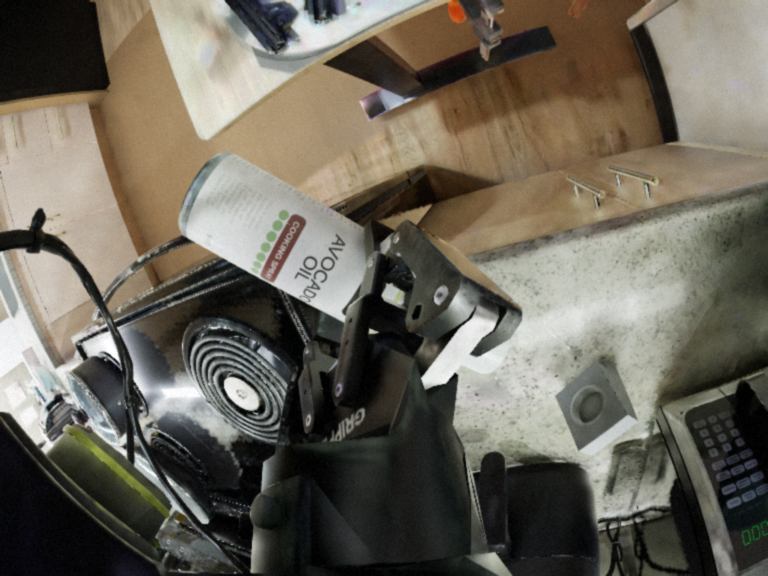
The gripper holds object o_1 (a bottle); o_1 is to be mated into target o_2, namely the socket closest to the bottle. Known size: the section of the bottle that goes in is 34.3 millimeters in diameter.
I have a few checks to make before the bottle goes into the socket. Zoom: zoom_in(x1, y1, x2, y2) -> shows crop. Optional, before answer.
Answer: zoom_in(290, 150, 680, 540)
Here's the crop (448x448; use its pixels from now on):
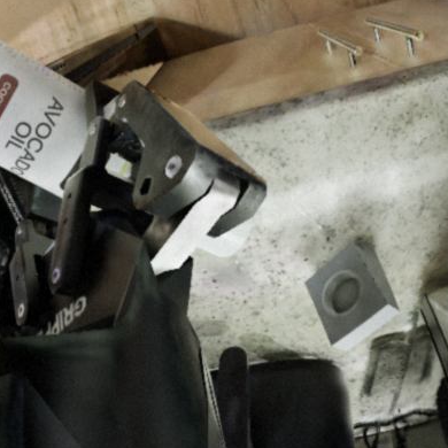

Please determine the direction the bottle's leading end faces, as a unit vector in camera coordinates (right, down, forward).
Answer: [0.83, 0.47, 0.30]

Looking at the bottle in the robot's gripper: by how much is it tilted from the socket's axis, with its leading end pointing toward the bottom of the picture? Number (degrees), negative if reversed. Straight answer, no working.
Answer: 0

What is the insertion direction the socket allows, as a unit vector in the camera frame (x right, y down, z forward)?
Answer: [0.83, 0.47, 0.30]

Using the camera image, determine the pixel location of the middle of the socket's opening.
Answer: [341, 292]

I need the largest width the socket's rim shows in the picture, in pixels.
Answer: 42

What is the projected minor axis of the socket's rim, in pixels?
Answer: 33

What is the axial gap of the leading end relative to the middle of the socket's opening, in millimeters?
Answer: 161

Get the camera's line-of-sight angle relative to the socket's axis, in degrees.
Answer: 33

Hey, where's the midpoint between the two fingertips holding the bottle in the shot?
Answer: [76, 132]

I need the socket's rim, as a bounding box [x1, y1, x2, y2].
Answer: [324, 272, 359, 313]

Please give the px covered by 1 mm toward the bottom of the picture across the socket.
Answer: 1.1

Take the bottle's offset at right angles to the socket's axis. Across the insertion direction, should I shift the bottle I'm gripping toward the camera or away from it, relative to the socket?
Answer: I should shift it away from the camera.

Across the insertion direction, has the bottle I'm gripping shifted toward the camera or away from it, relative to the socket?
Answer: It has shifted toward the camera.

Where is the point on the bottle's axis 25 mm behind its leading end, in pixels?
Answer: [202, 215]

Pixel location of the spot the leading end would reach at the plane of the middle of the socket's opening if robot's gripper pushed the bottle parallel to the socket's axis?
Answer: [353, 299]

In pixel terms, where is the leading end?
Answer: [232, 232]
